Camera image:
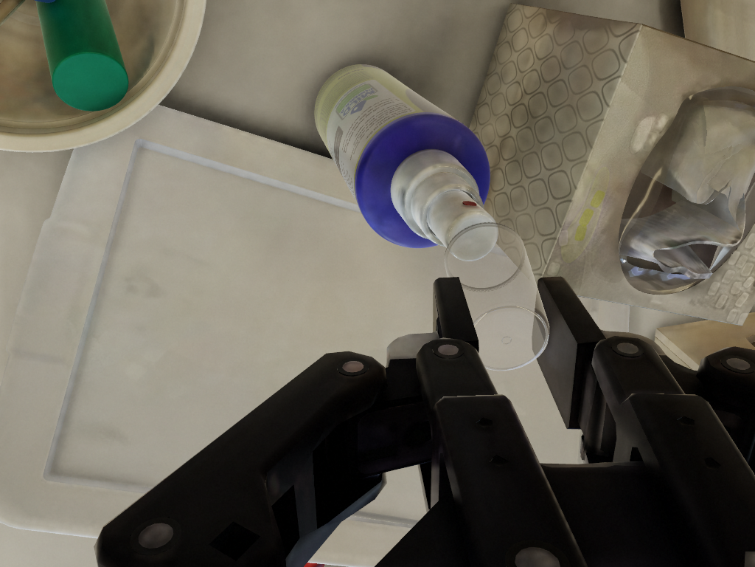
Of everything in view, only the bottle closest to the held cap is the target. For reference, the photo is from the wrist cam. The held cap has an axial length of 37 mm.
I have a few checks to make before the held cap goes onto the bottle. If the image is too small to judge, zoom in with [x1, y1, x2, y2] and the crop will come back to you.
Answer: [390, 180, 610, 400]
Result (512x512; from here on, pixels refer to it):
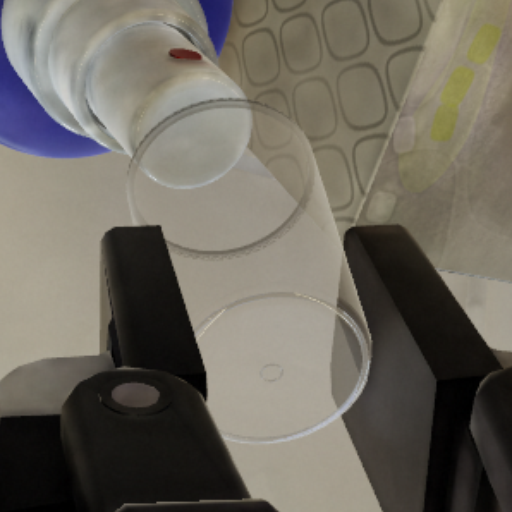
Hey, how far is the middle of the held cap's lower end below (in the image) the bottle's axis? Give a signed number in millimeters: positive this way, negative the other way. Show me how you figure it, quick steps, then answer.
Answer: Leading end at (220, 180), bottle at (194, 133)
Gap along the axis ≈ 8.2 mm
Pushed straight on, it lands at (198, 154)
Its miss has a component of 22.1 px down in the image
Scale that way ≈ 7.35 px/mm
Offset = 22.1 / 7.35 = 3.0 mm
=> 3.0
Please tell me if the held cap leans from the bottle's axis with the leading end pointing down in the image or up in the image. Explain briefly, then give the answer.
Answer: Leading end at (220, 180)
30 mm back along its center line: (260, 331)
If it were straight, that would be at (318, 290)
The difference has a component of 39.9 px down in the image
At about 8.39 px/mm, that's 39.9 / 8.39 = 4.8 mm
Its tail end leans asin(4.8 / 30) = 9° that way, so its leading end points up in the image
=> up
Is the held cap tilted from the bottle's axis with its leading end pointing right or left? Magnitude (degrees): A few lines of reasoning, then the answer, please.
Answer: Leading end at (220, 180)
30 mm back along its center line: (260, 331)
If it were straight, that would be at (318, 290)
The difference has a component of 50.8 px left
At about 8.96 px/mm, that's 50.8 / 8.96 = 5.7 mm
Its tail end leans asin(5.7 / 30) = 11° that way, so its leading end points right
=> 11° right
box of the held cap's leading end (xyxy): [126, 97, 314, 256]
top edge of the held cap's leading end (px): (229, 97)
